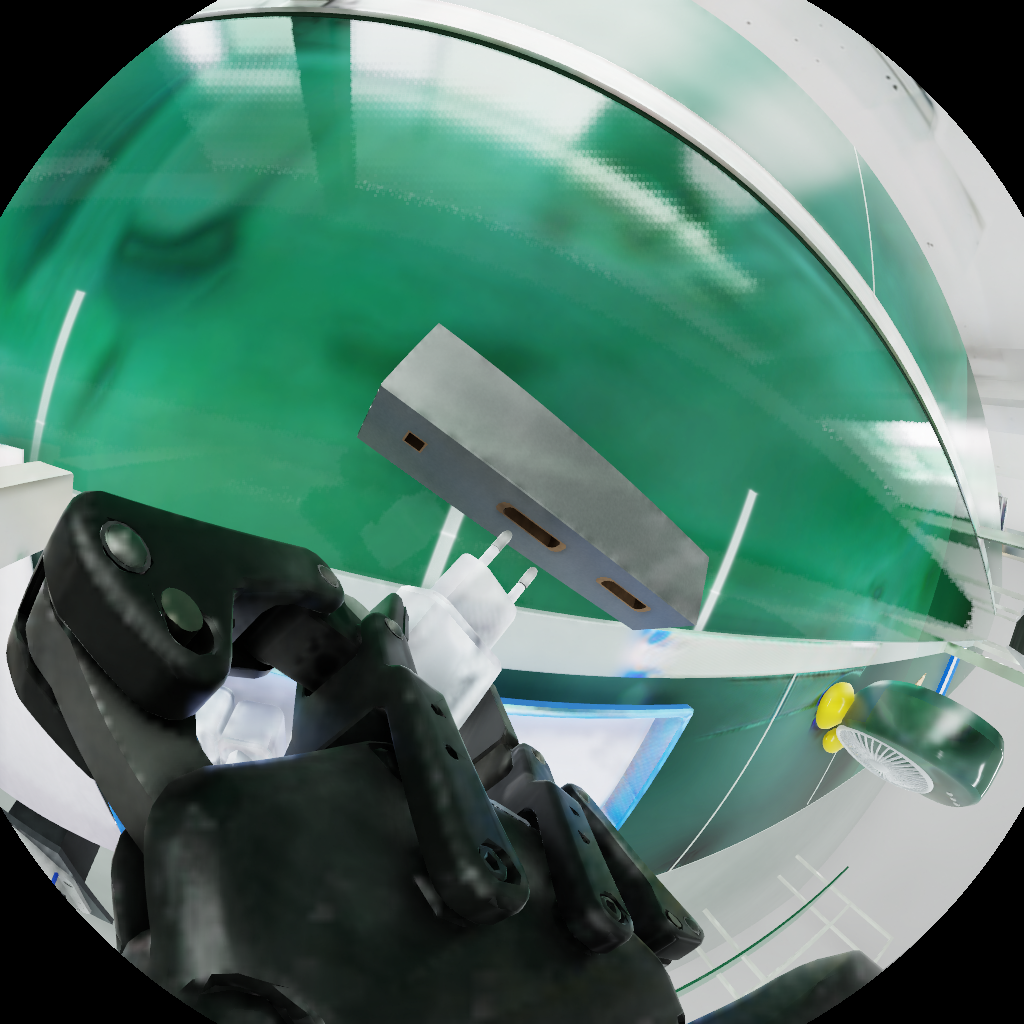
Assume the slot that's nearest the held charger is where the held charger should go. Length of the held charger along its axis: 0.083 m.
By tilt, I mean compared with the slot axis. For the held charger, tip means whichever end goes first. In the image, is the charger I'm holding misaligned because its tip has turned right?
Yes

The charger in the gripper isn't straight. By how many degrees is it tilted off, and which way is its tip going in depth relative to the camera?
5°, tip away from the camera

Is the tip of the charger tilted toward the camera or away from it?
away
